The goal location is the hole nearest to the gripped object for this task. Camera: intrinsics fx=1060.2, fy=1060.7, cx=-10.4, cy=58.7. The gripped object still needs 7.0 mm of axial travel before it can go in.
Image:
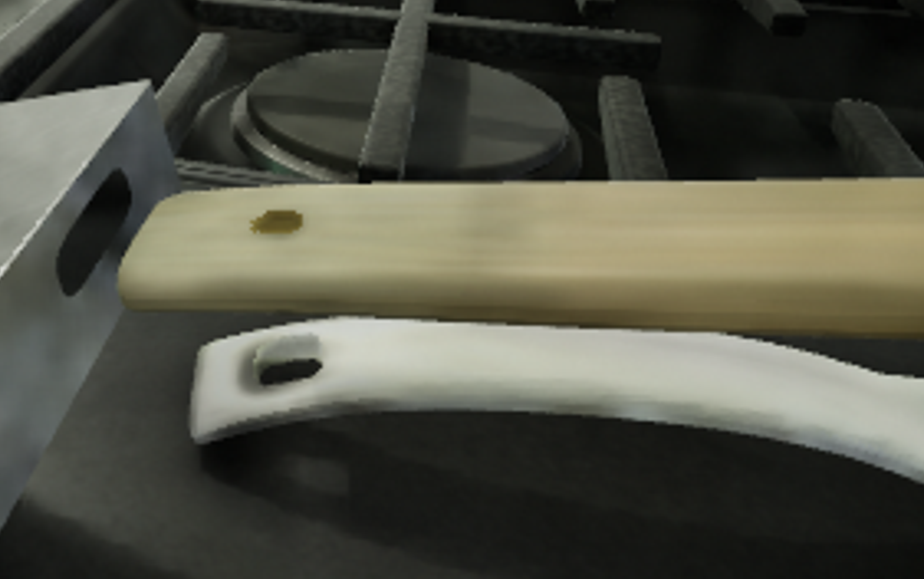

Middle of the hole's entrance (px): [96, 227]
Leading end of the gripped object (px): [143, 248]
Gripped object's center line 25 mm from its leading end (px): [340, 246]
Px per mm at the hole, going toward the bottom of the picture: 7.5
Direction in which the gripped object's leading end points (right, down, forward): [-0.87, 0.09, 0.49]
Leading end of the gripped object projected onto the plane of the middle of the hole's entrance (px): [95, 251]
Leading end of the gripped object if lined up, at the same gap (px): [144, 222]

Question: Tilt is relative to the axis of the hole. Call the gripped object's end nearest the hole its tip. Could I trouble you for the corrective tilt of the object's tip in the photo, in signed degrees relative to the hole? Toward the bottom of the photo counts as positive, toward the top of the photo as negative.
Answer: +4°

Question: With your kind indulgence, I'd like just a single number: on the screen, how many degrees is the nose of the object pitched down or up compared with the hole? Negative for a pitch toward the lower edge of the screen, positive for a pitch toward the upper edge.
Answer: +4°

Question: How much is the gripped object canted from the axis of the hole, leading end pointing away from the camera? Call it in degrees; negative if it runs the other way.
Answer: -1
